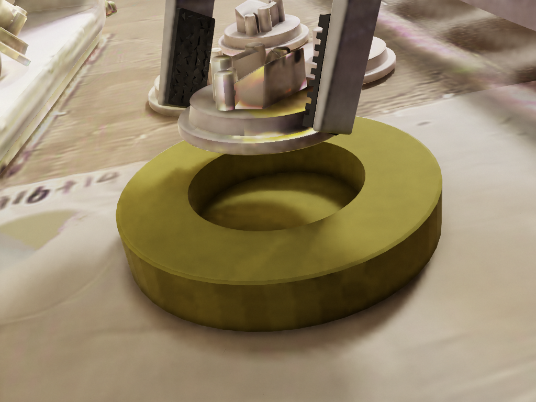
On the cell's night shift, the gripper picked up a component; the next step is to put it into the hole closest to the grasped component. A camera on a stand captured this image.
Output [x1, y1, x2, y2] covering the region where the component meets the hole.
[120, 20, 420, 320]
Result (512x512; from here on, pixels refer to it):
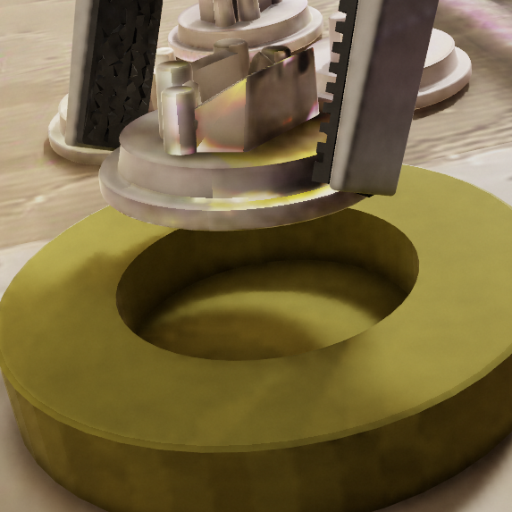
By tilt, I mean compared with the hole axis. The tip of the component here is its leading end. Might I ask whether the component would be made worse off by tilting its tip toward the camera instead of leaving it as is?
Yes
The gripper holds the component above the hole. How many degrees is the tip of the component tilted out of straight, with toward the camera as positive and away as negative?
+5°
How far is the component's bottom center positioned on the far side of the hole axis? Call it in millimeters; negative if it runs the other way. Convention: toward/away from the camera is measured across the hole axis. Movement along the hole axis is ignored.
12.5
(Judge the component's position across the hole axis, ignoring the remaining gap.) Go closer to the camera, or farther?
Closer.
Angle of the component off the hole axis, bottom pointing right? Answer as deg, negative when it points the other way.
-4
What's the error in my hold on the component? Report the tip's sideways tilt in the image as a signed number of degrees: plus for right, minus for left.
-4°
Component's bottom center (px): (244, 176)
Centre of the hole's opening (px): (265, 272)
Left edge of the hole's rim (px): (115, 294)
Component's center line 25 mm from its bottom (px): (236, 71)
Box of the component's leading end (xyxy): [100, 132, 388, 232]
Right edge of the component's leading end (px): (386, 164)
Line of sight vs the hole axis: 60 degrees
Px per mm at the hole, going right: 4.3
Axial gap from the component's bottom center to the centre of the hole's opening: 19.6 mm
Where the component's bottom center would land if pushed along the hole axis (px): (254, 248)
